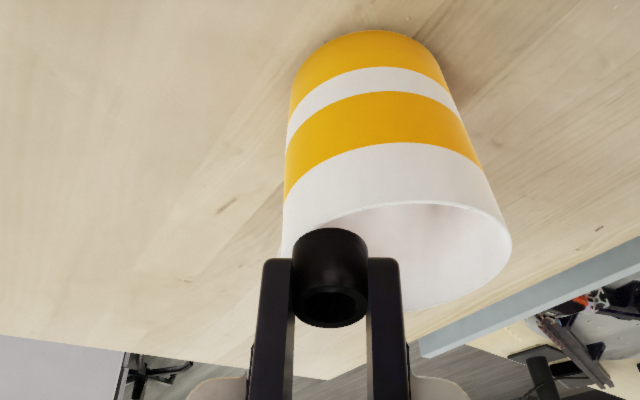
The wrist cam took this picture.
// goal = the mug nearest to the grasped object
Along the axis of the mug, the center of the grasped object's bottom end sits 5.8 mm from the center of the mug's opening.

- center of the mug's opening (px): (393, 269)
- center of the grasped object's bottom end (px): (330, 253)
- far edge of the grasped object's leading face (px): (334, 277)
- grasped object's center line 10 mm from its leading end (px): (330, 283)
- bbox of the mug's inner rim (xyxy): [284, 203, 507, 313]
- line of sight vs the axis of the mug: 62.3°
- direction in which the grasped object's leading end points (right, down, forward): [0.02, -0.68, 0.74]
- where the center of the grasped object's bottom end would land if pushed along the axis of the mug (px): (328, 235)
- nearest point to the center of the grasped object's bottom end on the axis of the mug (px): (396, 285)
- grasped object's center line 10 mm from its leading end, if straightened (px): (332, 287)

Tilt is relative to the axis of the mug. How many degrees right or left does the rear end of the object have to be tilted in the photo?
2.4° right.

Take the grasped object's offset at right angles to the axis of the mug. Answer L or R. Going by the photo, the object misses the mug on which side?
L

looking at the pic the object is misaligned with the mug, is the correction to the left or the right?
to the right

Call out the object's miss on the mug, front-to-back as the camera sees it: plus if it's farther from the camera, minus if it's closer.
-23.9 mm

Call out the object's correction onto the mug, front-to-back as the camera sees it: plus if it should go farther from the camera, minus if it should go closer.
+23.9 mm

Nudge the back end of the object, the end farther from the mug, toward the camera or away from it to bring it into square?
Away from it

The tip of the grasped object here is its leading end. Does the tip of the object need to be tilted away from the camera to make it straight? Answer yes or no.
no
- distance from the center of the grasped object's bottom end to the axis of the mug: 29.8 mm
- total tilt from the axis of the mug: 10.5°
